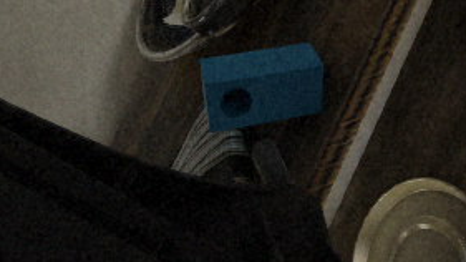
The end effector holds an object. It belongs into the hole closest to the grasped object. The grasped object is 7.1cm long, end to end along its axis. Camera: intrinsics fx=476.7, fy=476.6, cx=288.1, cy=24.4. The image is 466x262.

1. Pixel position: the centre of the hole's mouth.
(236, 103)

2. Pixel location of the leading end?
(261, 147)

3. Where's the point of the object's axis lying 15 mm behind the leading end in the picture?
(275, 174)

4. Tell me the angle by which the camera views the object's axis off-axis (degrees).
50°

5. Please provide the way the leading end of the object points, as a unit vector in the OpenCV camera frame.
[-0.39, -0.50, 0.78]

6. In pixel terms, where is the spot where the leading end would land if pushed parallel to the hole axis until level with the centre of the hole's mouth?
(248, 107)

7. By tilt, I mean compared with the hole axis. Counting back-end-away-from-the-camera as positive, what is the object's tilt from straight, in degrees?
6 degrees

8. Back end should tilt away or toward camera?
toward

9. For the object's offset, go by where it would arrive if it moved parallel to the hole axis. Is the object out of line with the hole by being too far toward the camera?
No

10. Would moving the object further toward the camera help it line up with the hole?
Yes

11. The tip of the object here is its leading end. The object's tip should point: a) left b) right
b

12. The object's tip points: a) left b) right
a

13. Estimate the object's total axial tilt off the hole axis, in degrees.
9°
